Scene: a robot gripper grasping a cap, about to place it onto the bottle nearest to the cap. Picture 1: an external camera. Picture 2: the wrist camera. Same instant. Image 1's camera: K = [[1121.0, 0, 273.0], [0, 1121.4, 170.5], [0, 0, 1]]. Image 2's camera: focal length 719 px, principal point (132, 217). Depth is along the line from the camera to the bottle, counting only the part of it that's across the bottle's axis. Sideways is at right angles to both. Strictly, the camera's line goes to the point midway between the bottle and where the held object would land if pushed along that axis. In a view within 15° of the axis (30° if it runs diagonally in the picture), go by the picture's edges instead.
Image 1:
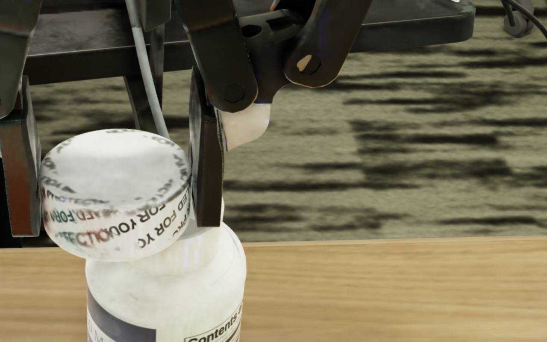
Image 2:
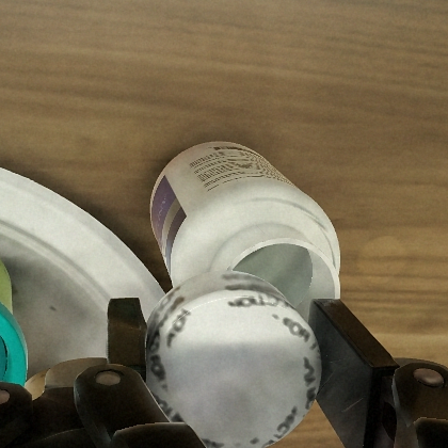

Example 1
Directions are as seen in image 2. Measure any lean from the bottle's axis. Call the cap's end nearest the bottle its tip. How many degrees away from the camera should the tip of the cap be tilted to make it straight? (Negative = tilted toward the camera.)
-5°
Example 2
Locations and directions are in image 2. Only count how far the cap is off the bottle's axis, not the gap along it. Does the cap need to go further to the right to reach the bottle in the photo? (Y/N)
Y
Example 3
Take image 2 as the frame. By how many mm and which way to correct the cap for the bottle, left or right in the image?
17.6 mm right
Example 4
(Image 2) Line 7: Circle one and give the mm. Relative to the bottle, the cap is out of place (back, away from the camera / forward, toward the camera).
Back, away from the camera, 1.7 mm
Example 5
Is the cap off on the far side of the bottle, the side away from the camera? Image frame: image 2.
Yes
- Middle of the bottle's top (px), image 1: (168, 203)
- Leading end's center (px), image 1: (117, 220)
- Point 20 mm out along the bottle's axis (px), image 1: (171, 145)
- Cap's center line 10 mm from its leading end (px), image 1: (116, 189)
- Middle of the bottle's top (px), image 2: (278, 298)
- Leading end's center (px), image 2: (220, 344)
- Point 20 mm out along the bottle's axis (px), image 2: (304, 336)
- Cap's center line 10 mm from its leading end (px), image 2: (227, 361)
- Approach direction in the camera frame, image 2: [-0.08, -0.30, 0.95]
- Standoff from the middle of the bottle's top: 3.1 mm
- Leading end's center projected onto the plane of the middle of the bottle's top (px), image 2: (217, 338)
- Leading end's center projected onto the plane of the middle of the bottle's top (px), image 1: (117, 229)
